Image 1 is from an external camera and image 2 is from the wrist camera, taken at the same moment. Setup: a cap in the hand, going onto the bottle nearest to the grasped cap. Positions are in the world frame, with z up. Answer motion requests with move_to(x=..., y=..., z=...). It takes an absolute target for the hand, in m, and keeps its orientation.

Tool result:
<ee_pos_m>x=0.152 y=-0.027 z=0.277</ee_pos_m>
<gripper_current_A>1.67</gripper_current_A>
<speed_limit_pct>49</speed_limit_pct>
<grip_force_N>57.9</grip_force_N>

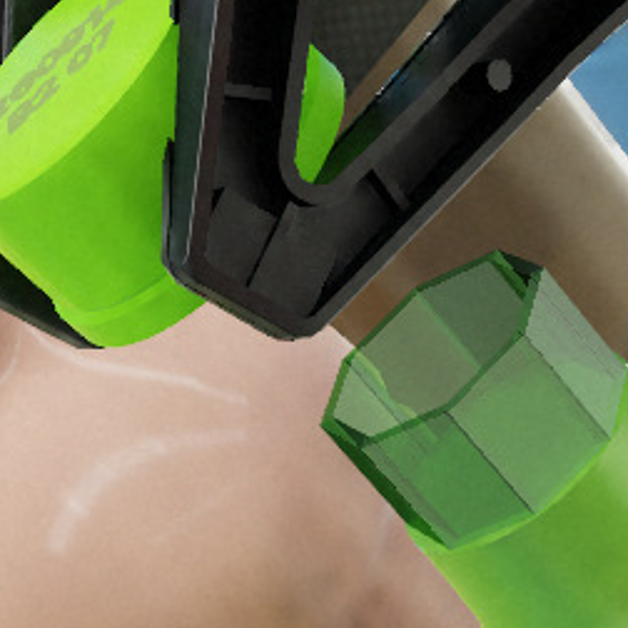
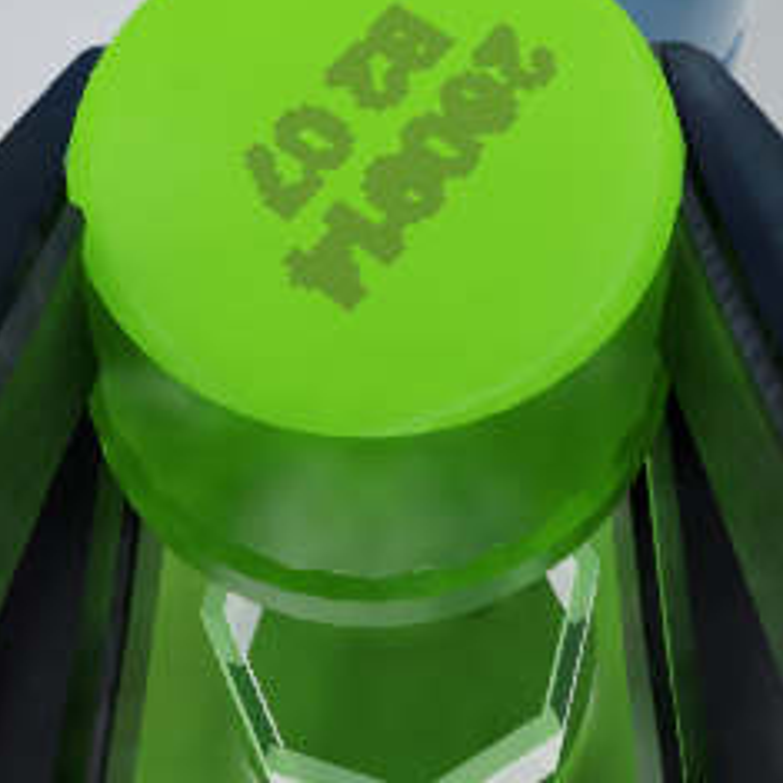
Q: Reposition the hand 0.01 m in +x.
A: move_to(x=0.162, y=-0.027, z=0.277)
